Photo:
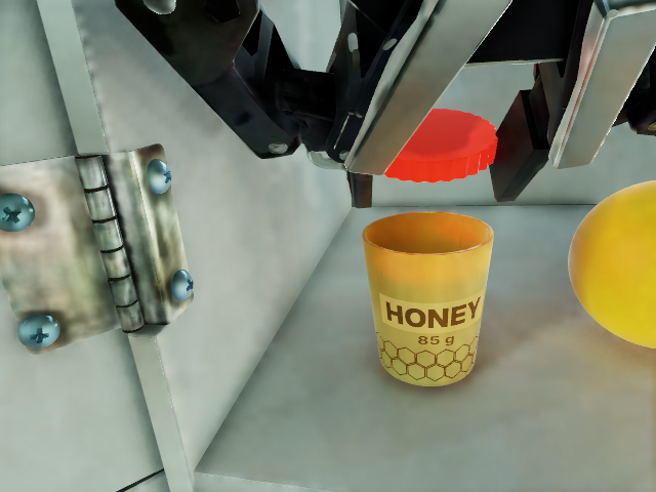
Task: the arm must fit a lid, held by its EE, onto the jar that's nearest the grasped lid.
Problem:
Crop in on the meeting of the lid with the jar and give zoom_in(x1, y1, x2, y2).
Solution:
zoom_in(310, 130, 520, 340)
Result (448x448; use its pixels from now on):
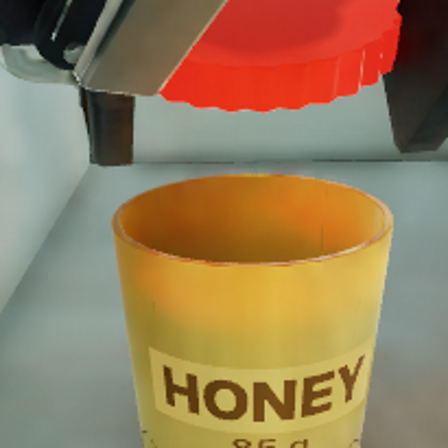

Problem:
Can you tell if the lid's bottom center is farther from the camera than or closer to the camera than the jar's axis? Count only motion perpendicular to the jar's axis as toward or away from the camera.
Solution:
farther

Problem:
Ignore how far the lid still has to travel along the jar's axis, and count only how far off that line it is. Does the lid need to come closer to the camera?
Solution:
Yes.

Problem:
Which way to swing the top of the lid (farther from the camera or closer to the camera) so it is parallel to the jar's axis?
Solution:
farther

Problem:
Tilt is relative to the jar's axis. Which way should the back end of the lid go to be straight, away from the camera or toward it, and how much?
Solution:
Away from the camera, 15 degrees.

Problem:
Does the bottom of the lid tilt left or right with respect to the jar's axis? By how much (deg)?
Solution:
2 deg left

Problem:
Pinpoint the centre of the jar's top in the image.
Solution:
(248, 213)

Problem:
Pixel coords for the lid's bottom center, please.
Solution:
(249, 44)

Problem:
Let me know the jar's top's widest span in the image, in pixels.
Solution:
283

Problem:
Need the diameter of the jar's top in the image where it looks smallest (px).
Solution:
93

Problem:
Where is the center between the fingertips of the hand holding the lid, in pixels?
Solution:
(251, 113)

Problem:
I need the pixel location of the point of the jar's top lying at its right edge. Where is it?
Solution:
(393, 213)

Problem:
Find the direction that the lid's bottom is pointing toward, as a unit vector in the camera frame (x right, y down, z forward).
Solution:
[0.08, 0.80, 0.59]

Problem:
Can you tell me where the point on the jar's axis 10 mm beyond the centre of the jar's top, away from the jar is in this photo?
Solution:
(248, 155)

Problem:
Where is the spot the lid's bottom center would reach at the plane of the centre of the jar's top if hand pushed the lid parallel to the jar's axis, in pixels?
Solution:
(248, 172)

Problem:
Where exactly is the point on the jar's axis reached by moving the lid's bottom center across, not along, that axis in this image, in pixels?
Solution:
(248, 70)

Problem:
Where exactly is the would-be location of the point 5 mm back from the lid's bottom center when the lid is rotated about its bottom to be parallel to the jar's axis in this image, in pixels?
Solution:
(249, 16)
